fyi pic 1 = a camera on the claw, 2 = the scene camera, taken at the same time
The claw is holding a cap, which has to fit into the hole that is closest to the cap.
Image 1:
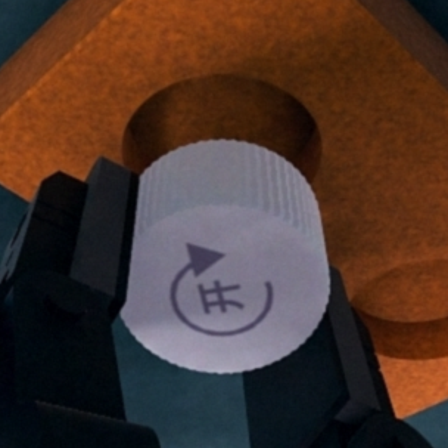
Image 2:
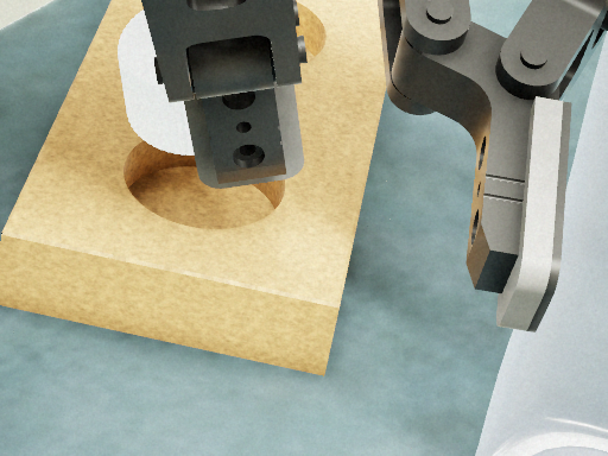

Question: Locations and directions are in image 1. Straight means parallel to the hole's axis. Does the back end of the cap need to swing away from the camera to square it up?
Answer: Yes
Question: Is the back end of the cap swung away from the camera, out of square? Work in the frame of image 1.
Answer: No
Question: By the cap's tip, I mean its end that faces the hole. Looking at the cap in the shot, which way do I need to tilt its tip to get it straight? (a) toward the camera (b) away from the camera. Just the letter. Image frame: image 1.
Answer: a
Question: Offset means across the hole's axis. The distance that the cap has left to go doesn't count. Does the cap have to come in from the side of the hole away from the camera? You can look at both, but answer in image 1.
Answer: No
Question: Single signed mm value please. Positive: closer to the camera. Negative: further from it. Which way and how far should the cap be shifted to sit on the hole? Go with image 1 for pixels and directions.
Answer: -4.0
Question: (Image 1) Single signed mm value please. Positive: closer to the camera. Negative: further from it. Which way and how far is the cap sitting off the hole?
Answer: 4.0
